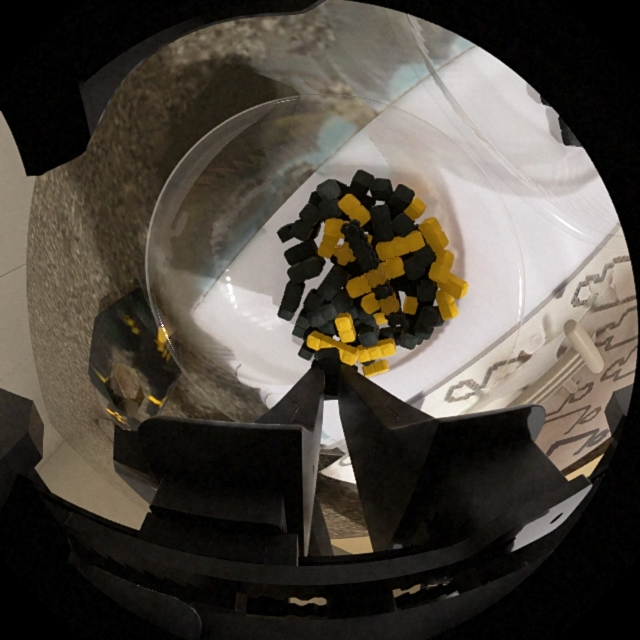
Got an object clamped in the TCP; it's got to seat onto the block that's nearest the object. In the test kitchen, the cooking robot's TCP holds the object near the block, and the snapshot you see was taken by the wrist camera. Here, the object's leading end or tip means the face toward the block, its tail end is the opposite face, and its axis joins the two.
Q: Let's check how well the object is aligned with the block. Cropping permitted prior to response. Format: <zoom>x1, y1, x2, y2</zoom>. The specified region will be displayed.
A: <zoom>280, 300, 390, 410</zoom>
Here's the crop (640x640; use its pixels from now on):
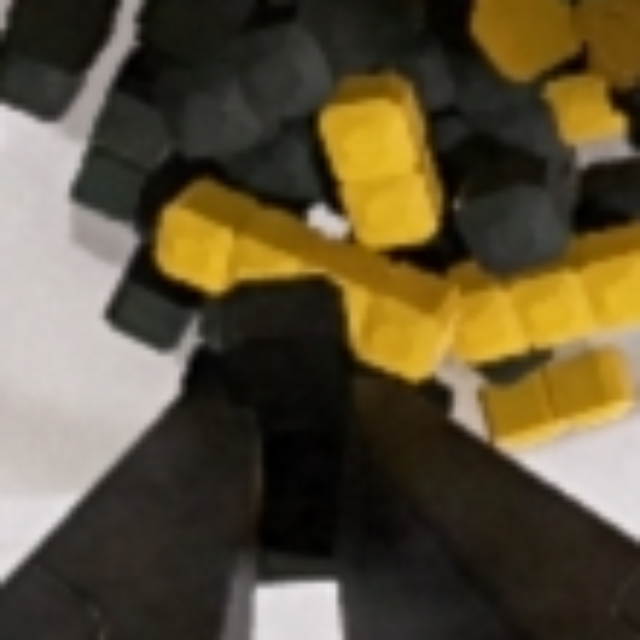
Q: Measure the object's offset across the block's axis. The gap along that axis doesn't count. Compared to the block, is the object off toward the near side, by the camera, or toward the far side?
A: Toward the far side, 1.0 mm.
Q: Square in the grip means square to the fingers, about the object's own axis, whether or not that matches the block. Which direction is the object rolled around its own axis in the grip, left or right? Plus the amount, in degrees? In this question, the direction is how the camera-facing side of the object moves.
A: Left, 5°
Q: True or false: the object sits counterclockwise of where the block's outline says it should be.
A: False.
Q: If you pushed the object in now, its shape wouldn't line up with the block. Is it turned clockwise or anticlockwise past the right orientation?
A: It's turned clockwise past it.
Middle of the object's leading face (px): (286, 406)
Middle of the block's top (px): (376, 180)
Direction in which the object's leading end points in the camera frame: [-0.04, -0.51, 0.86]
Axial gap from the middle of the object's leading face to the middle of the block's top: 31.2 mm
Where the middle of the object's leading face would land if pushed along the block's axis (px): (355, 184)
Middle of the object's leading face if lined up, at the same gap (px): (312, 403)
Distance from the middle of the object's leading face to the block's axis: 2.0 mm
